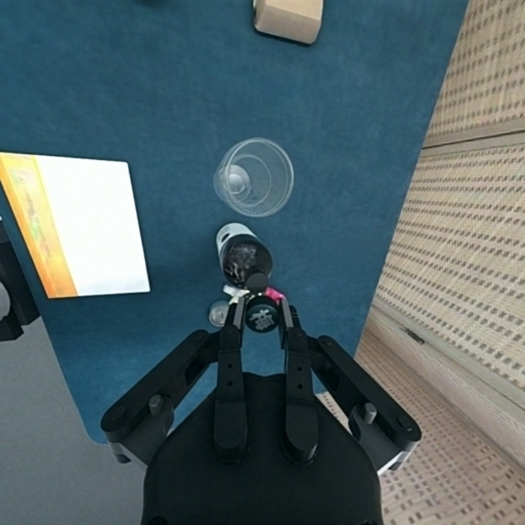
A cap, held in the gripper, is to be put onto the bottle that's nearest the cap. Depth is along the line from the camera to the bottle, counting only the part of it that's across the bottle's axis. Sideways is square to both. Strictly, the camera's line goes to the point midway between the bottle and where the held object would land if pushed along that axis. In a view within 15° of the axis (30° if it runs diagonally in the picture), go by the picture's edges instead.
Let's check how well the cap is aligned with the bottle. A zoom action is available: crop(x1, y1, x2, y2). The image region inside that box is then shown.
crop(220, 250, 320, 350)
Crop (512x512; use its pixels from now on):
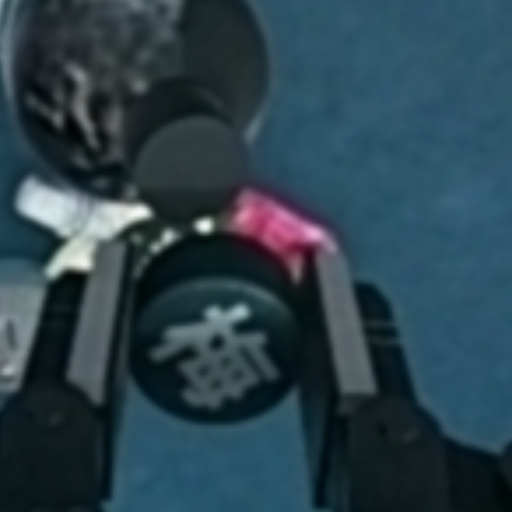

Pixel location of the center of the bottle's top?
(193, 171)

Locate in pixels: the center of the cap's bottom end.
(215, 302)

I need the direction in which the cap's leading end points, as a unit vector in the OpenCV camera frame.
[-0.01, -0.36, 0.93]

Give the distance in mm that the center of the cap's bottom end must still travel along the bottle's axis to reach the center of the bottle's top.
28.0 mm

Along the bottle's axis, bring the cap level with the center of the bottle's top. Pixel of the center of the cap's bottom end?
(179, 222)

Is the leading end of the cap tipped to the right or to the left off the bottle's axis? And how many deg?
14° right

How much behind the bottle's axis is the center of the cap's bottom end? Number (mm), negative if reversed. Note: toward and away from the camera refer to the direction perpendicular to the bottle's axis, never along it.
9.1

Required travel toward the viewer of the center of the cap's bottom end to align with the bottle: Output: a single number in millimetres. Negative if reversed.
9.1
